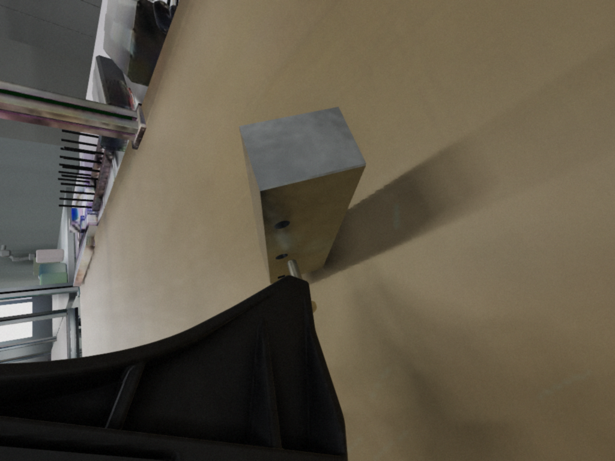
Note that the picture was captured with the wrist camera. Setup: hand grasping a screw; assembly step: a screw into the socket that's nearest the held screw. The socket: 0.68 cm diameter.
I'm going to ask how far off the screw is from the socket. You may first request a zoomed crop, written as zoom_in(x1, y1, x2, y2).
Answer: zoom_in(220, 210, 320, 310)
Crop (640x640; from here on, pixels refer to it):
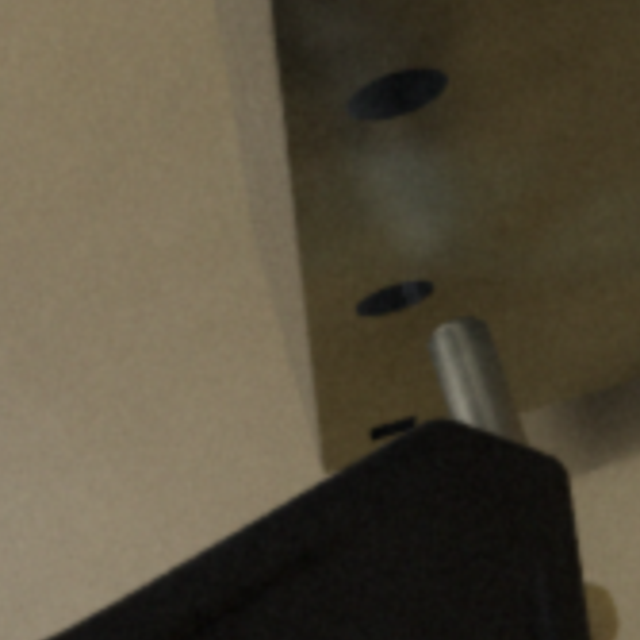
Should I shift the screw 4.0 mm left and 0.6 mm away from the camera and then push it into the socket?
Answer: No. Tilt the screw's rear end 10° away from the camera, pivoting on its leading end. Then make that move, and guide it straight in.
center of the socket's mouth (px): (394, 298)
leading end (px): (456, 330)
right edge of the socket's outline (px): (434, 285)
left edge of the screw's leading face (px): (425, 340)
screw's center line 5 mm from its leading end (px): (473, 382)
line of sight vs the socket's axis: 72°
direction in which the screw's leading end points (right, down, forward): [-0.32, -0.79, 0.52]
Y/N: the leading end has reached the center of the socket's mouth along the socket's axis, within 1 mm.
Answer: no
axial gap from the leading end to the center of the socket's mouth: 4.5 mm
